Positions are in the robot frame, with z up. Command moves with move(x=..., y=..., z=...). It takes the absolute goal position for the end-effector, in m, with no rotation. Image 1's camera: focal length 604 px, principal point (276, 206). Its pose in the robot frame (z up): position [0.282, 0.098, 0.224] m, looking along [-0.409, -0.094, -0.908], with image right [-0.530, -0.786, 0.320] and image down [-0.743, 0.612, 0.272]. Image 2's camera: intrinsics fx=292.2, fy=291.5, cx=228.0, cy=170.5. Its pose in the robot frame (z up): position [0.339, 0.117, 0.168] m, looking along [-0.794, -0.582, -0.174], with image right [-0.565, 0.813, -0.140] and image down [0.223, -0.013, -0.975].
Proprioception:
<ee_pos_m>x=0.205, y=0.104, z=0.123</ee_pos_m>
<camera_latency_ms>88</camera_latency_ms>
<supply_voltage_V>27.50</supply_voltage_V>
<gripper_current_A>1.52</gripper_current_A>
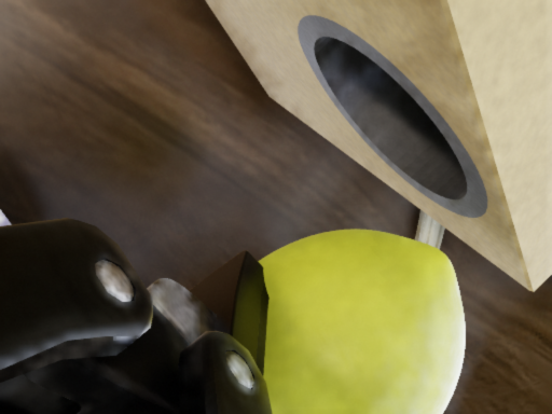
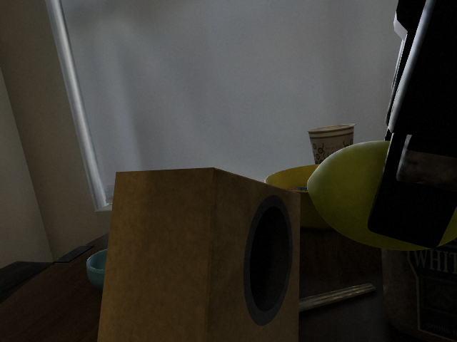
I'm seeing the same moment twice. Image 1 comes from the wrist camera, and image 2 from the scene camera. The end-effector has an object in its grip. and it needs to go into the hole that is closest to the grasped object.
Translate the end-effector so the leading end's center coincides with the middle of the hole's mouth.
move(x=0.220, y=0.090, z=0.091)

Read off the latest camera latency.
88 ms
